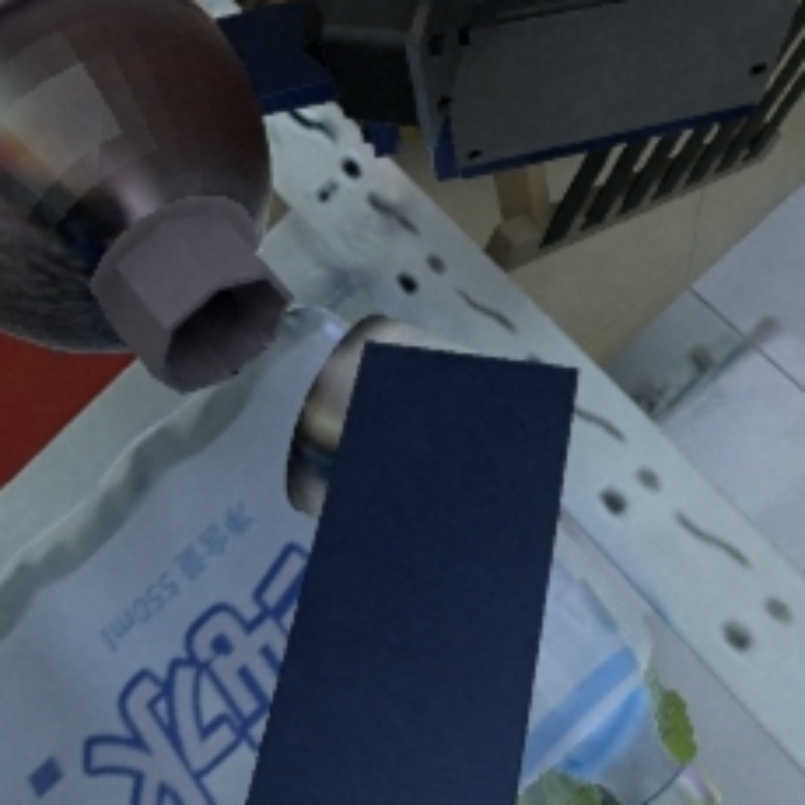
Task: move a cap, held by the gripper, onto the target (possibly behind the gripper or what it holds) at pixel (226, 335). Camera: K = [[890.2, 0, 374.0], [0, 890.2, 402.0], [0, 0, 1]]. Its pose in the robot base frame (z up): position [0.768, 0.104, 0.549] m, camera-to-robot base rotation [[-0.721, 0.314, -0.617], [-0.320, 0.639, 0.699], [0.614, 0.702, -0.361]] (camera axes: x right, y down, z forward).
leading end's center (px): (344, 414)
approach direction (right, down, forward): [-0.61, -0.70, 0.36]
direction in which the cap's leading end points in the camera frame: [-0.87, -0.37, 0.33]
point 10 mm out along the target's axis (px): (261, 378)
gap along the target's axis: 24.1 mm
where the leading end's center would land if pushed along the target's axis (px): (253, 307)
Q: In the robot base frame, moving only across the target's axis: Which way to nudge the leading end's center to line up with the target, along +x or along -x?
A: +x
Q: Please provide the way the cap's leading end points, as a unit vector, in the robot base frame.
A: [0.31, 0.27, -0.91]
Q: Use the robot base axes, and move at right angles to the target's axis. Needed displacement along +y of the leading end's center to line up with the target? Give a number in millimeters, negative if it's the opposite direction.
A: 4.8
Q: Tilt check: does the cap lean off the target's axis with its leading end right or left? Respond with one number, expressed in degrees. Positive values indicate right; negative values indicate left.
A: -24
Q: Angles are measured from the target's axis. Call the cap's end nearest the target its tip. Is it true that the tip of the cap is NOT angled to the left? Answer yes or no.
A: no
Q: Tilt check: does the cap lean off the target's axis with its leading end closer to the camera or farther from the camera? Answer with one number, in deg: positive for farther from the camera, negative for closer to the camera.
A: 1
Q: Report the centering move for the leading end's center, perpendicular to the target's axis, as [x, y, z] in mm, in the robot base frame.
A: [4.1, 4.8, 0.0]
